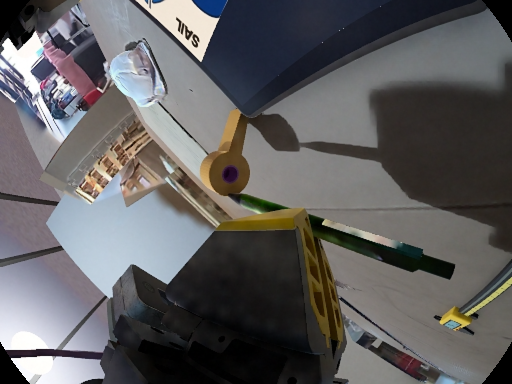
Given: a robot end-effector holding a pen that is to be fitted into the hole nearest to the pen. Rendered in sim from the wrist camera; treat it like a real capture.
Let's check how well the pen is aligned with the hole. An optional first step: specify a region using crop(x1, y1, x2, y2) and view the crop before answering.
crop(180, 150, 280, 250)
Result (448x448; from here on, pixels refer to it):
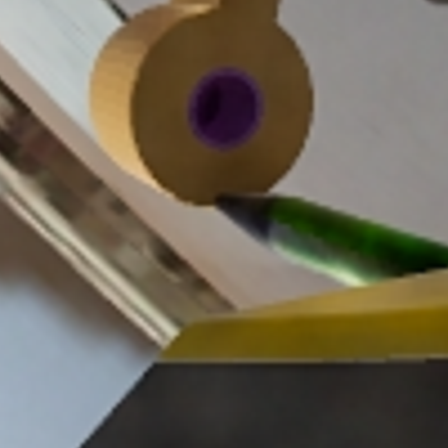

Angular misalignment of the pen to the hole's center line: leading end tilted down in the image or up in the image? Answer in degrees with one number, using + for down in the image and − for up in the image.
3

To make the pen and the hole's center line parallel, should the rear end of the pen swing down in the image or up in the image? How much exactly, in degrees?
Down, 3 degrees

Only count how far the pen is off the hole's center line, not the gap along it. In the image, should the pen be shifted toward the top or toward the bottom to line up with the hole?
Toward the top

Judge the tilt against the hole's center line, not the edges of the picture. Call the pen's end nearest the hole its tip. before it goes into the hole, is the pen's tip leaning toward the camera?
yes

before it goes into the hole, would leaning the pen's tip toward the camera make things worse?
yes

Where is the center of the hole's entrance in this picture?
(226, 109)

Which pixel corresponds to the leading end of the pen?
(218, 200)

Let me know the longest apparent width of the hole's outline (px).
70 px

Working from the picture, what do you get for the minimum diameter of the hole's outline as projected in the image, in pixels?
61 px

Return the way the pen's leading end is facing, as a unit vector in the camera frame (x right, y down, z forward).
[-0.61, -0.17, 0.77]

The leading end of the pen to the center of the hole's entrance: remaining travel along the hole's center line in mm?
1 mm

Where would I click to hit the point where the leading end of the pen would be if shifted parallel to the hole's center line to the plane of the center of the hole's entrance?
(217, 199)

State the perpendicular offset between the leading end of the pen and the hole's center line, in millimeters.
16 mm
